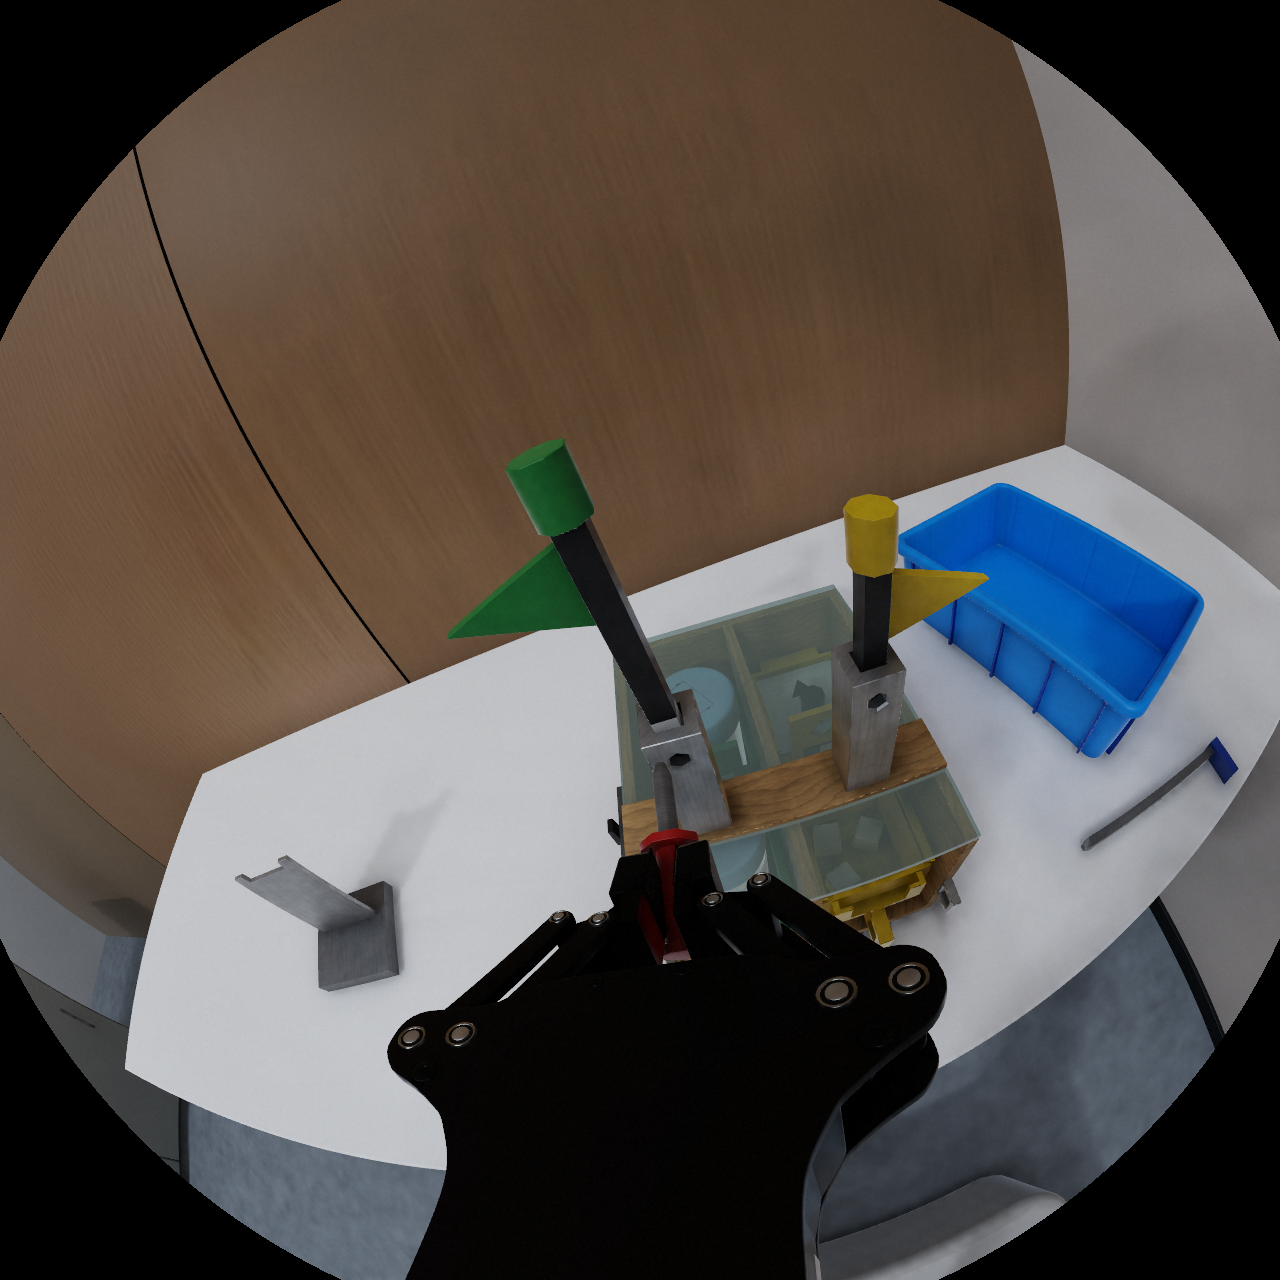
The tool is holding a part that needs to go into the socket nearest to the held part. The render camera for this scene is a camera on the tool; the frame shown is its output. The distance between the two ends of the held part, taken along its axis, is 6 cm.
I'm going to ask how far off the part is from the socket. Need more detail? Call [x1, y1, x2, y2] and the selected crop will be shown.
[570, 700, 720, 850]
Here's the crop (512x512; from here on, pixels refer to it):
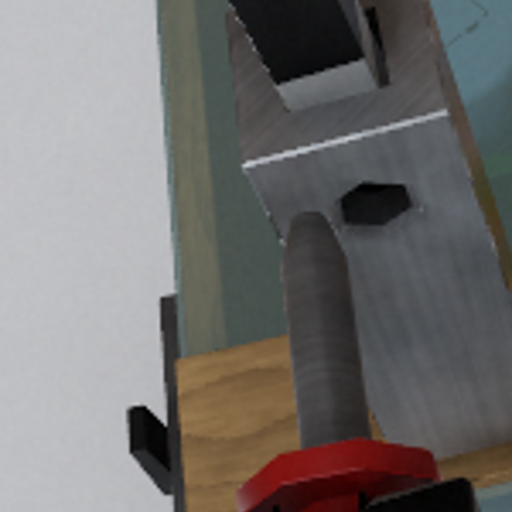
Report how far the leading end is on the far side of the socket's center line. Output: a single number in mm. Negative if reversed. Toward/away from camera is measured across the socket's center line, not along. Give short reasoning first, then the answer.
Leading end at x=308, y=219, socket at x=374, y=209
Gap along the axis ≈ 6.5 mm
Pushed straight in, it lands at x=300, y=163
Its miss has a component of 56.7 px to the near side
Scale that way ≈ 6.19 px/mm
Offset = 56.7 / 6.19 = 9.2 mm
So: -9.2
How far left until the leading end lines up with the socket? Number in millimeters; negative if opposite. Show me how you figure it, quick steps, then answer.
Leading end at x=308, y=219, socket at x=374, y=209
Gap along the axis ≈ 6.5 mm
Pushed straight in, it lands at x=300, y=163
Its miss has a component of 66.1 px left
Scale that way ≈ 10.51 px/mm
Offset = 66.1 / 10.51 = 6.3 mm
So: -6.3
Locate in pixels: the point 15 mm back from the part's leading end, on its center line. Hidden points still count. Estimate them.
x=326, y=360
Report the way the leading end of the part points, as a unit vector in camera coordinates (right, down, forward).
[-0.08, -0.64, 0.76]
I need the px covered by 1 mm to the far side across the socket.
5.9
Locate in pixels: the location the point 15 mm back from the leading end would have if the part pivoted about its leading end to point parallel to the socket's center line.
x=327, y=359
